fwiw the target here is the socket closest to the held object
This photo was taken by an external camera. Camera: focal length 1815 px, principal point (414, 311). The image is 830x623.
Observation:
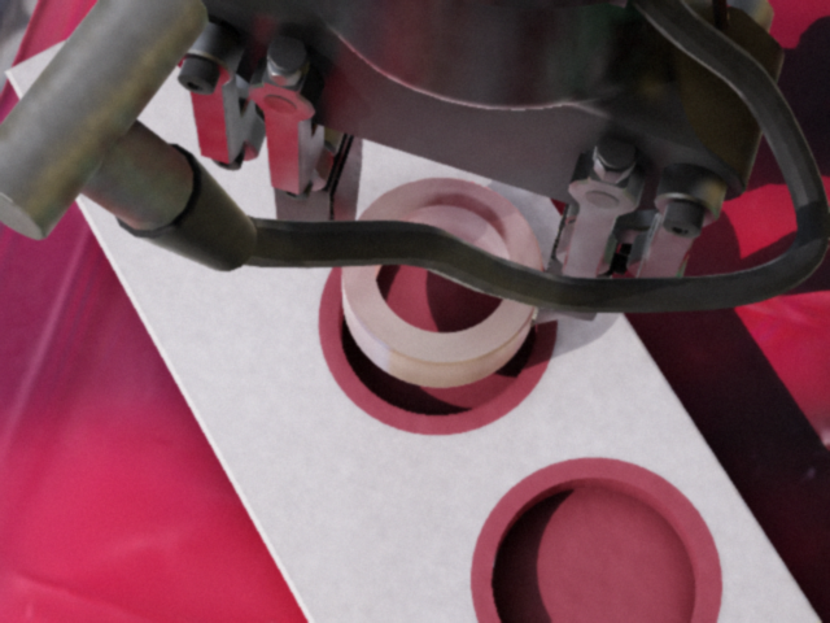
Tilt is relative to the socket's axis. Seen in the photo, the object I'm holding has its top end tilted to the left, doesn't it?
No
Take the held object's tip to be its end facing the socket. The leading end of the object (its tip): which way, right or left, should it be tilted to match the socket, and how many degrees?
Right, 4°
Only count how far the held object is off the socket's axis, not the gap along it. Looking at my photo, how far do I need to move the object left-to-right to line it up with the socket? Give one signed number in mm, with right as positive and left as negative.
-0.7 mm
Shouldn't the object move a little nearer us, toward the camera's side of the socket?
Yes
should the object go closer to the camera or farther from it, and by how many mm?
closer to the camera, 3.5 mm
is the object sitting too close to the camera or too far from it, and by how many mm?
too far from the camera, 3.5 mm
